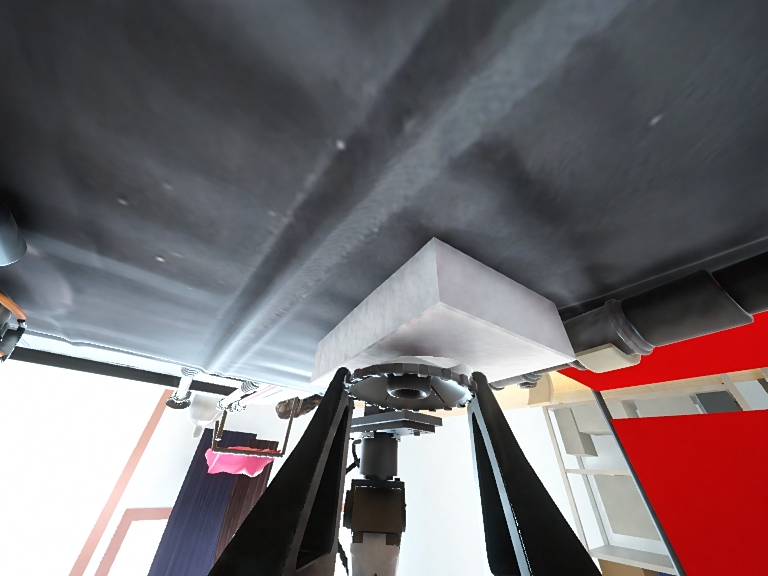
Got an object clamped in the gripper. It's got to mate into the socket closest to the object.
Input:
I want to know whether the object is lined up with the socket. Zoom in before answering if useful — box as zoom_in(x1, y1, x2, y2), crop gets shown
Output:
zoom_in(250, 200, 530, 480)
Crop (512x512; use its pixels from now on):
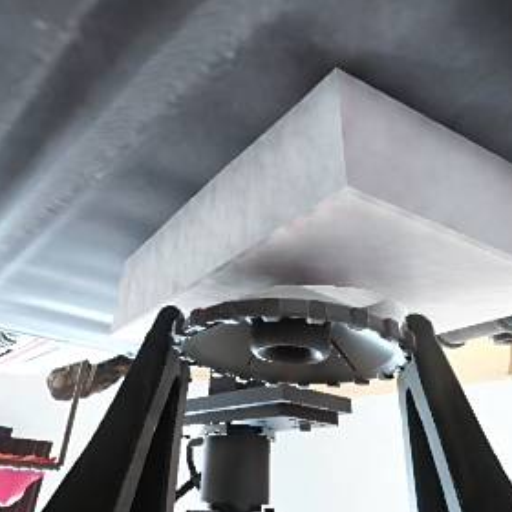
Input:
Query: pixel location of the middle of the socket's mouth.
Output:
(318,316)
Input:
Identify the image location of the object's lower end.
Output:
(290,294)
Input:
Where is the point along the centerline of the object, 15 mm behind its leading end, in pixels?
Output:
(290,359)
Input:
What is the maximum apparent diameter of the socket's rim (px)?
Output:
175 px
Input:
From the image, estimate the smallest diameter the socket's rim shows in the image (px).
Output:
54 px
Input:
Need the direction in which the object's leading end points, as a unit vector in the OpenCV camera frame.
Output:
[0.07, -0.79, 0.61]
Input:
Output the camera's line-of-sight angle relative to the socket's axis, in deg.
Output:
73°
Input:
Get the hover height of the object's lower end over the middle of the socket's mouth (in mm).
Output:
1.2 mm
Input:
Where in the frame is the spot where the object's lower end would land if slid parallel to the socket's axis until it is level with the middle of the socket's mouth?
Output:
(290,288)
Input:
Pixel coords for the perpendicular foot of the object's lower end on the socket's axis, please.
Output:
(318,321)
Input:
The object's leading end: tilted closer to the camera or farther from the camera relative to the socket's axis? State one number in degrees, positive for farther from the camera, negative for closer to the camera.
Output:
2
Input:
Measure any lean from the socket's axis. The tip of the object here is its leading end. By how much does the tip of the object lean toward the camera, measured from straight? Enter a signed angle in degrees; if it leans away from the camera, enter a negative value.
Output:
-2°
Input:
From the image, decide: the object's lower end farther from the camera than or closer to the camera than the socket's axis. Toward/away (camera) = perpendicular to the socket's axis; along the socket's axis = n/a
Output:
closer
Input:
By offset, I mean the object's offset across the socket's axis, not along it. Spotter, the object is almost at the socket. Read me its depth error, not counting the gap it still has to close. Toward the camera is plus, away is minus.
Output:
+21.3 mm
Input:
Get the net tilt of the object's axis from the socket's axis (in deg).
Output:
3°
